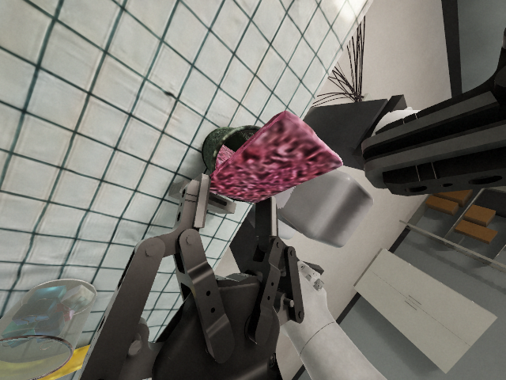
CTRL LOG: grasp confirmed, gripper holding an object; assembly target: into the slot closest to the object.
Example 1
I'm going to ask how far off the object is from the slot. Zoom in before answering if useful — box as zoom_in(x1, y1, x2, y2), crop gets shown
zoom_in(70, 30, 380, 340)
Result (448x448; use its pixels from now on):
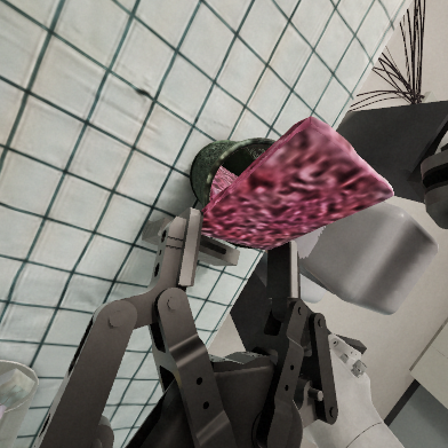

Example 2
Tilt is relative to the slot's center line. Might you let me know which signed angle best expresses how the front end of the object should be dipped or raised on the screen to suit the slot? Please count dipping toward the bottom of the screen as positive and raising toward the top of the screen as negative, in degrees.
-13.1°

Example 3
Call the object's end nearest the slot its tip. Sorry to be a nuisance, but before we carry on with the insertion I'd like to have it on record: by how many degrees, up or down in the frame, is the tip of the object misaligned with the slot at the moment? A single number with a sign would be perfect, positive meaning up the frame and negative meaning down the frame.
-13.1°

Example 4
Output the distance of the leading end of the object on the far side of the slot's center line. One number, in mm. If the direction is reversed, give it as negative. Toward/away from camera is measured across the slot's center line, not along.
-30

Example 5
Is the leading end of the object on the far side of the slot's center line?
No

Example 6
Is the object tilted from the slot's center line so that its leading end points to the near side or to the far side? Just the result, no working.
Far side

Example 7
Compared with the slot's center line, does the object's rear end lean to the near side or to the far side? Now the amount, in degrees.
2.2° to the near side

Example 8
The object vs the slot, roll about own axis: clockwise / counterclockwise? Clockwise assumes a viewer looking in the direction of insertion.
Counterclockwise

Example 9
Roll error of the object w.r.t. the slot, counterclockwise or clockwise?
Counterclockwise
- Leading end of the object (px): [231, 239]
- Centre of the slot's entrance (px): [202, 242]
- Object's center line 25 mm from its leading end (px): [254, 225]
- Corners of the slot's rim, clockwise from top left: [174, 227], [226, 249], [225, 255], [172, 233]
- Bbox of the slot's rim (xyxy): [172, 227, 226, 255]
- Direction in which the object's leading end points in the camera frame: [-0.63, 0.34, 0.70]
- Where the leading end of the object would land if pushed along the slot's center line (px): [173, 248]
